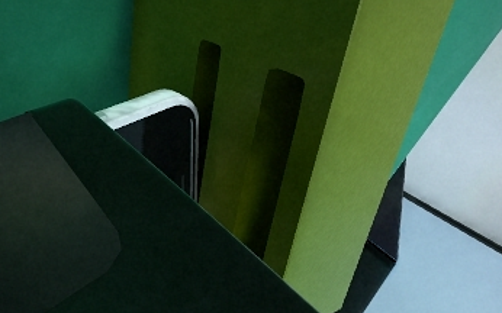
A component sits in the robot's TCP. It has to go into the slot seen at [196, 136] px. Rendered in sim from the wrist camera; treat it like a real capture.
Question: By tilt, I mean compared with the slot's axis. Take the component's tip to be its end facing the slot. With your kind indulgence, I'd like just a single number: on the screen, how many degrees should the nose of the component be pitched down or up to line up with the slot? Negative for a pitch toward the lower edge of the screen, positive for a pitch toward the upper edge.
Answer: -12°
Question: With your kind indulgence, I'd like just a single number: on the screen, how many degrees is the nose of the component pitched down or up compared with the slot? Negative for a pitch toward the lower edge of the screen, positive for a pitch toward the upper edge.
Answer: +12°
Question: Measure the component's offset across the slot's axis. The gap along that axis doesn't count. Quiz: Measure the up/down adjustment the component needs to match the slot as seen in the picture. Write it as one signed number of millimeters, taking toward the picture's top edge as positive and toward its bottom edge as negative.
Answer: +11.9 mm
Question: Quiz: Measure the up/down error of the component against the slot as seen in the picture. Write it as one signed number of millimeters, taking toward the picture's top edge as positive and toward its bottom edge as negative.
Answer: -11.9 mm
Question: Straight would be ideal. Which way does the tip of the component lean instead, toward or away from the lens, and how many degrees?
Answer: Away from the lens, 2°
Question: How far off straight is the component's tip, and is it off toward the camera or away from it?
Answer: 2°, away from the camera
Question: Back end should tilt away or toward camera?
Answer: away
